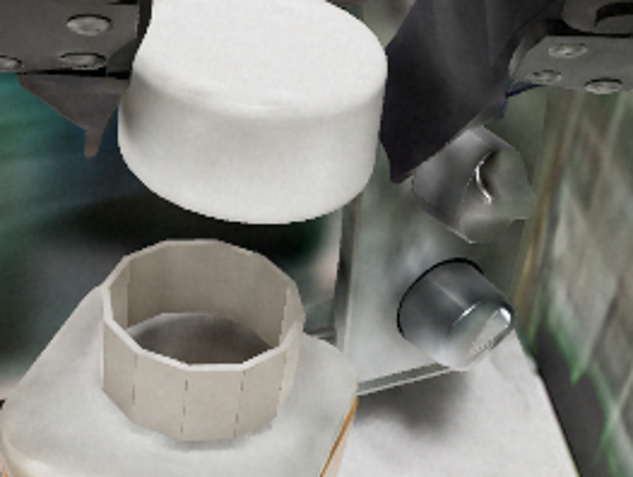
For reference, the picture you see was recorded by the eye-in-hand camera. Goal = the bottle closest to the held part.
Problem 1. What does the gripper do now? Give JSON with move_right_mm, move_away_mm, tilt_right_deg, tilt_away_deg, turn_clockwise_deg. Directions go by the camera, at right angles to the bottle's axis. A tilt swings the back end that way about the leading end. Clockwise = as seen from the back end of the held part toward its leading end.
{"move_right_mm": -4.5, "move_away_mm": -1.7, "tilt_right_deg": -1, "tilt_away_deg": 0, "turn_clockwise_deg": 0}
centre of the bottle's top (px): (203, 301)
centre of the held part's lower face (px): (246, 149)
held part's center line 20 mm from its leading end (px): (258, 42)
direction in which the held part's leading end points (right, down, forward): [0.00, 0.73, 0.69]
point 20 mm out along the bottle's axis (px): (212, 211)
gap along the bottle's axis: 31.9 mm
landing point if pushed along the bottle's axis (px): (228, 298)
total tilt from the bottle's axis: 1 degree
